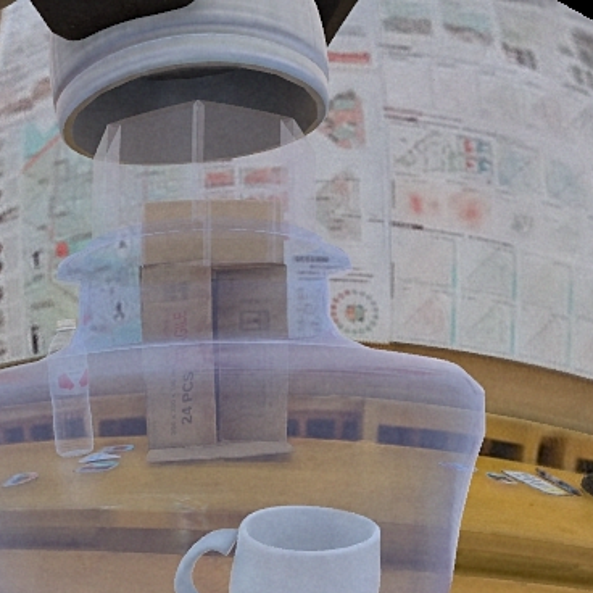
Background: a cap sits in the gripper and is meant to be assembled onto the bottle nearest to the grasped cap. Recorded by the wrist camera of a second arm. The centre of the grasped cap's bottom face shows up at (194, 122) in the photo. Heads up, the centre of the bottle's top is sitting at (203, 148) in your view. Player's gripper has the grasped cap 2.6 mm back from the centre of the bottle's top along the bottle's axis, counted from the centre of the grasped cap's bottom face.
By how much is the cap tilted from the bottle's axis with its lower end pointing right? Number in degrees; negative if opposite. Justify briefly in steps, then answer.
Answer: Lower end at (194, 122)
10 mm back along its center line: (188, 64)
If it were straight, that would be at (195, 65)
The difference has a component of 7.1 px left
At about 8.24 px/mm, that's 7.1 / 8.24 = 0.9 mm
Its top leans asin(0.9 / 10) = 5° that way, so its lower end points right
So: +5
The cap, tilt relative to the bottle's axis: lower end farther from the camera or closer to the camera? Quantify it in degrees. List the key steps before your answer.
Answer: Lower end at (194, 122)
10 mm back along its center line: (188, 64)
If it were straight, that would be at (195, 65)
The difference has a component of 0.9 px closer to the camera
At about 3.73 px/mm, that's 0.9 / 3.73 = 0.2 mm
Its top leans asin(0.2 / 10) = 1° that way, so its lower end points farther from the camera
So: 1 deg farther
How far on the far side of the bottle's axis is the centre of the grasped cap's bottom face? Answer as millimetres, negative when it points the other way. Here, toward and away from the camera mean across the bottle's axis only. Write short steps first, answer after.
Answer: Lower end at (194, 122), bottle at (203, 148)
Gap along the axis ≈ 2.6 mm
Pushed straight on, it lands at (194, 139)
Its miss has a component of 9.4 px closer to the camera
Scale that way ≈ 3.0 px/mm
Offset = 9.4 / 3.0 = 3.1 mm
So: -3.1
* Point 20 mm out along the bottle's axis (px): (205, 39)
